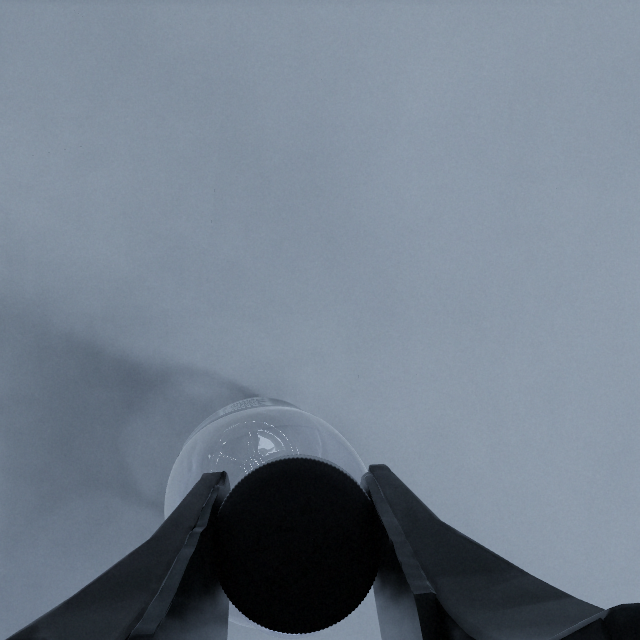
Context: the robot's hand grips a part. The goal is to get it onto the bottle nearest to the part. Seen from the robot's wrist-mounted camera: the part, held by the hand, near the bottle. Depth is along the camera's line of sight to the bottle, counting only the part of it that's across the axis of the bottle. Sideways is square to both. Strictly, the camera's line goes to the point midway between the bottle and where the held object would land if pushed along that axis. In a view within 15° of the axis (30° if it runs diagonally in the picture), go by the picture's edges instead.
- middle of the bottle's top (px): x=295, y=573
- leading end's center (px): x=298, y=534
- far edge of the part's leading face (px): x=330, y=609
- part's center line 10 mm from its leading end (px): x=297, y=541
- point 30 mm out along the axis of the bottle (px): x=317, y=629
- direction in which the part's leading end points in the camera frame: [-0.02, 0.17, 0.99]
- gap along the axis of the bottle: 6.8 mm
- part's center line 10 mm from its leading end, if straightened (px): x=304, y=547
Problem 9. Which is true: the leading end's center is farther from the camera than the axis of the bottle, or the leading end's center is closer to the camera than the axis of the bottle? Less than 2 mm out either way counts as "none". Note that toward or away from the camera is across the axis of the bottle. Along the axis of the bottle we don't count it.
closer
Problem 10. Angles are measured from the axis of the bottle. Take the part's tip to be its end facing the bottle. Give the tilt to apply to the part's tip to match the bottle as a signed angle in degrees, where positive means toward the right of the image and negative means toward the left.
-5°
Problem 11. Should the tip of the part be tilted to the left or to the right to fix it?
The tip should be tilted to the left.
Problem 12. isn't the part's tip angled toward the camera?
no
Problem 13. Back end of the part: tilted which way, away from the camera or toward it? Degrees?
Toward the camera, 9°
